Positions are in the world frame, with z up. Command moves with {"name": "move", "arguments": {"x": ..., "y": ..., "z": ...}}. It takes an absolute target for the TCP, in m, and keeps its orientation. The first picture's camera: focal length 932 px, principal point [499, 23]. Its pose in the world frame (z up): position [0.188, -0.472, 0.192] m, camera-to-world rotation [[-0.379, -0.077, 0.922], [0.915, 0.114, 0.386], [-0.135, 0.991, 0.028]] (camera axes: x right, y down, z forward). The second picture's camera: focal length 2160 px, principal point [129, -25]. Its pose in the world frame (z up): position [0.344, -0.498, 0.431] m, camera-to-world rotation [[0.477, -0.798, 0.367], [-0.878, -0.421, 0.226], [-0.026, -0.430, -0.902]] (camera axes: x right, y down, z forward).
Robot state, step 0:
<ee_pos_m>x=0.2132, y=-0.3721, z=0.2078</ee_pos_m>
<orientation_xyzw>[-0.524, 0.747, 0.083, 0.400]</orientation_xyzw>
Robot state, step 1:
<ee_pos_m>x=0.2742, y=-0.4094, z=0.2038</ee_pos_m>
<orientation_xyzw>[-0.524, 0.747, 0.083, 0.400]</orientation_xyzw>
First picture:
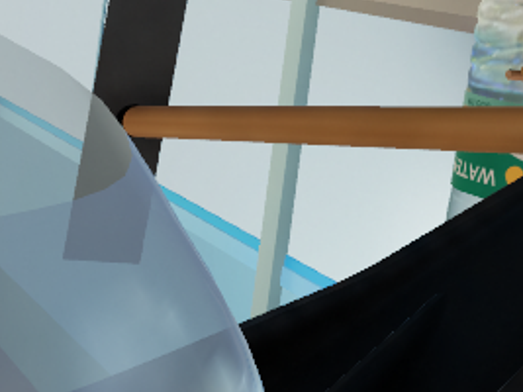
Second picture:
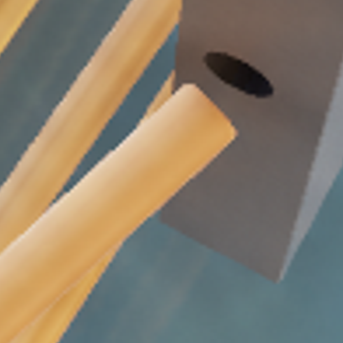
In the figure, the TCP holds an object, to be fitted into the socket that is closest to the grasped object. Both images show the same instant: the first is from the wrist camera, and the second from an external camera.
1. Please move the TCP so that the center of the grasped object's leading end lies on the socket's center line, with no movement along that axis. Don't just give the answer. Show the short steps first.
Now at x=0.2742, y=-0.4094, z=0.2038
Move by x=0.0000, y=-0.0007, z=0.0006
x: 0.2742 + 0.0000 = 0.2742
y: -0.4094 - 0.0007 = -0.4101
z: 0.2038 + 0.0006 = 0.2044
Answer: {"name": "move", "arguments": {"x": 0.2742, "y": -0.4101, "z": 0.2044}}
